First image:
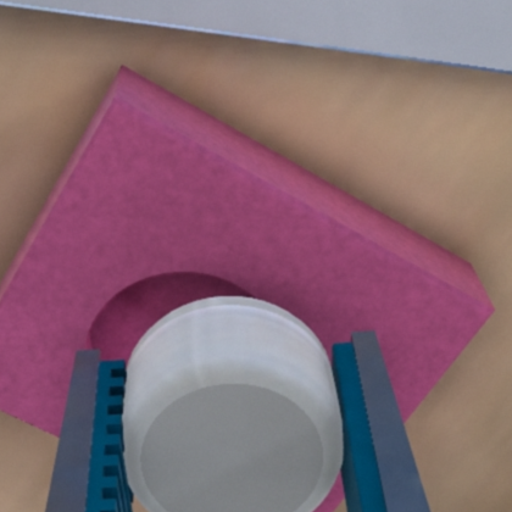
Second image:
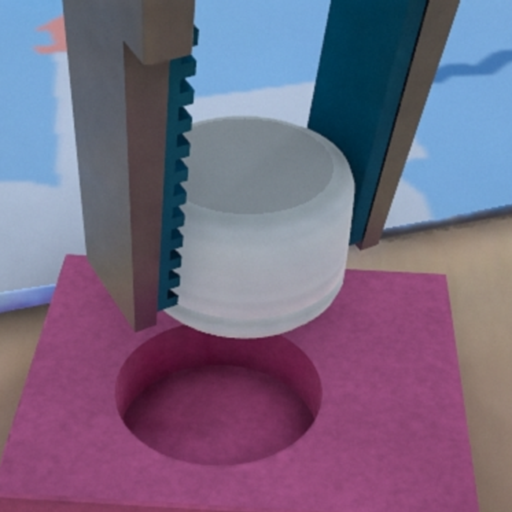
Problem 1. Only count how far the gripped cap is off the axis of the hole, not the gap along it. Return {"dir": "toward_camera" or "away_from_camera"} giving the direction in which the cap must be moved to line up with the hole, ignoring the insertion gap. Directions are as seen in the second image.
{"dir": "toward_camera"}

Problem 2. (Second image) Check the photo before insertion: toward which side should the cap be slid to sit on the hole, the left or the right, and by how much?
The left, 3.7 mm
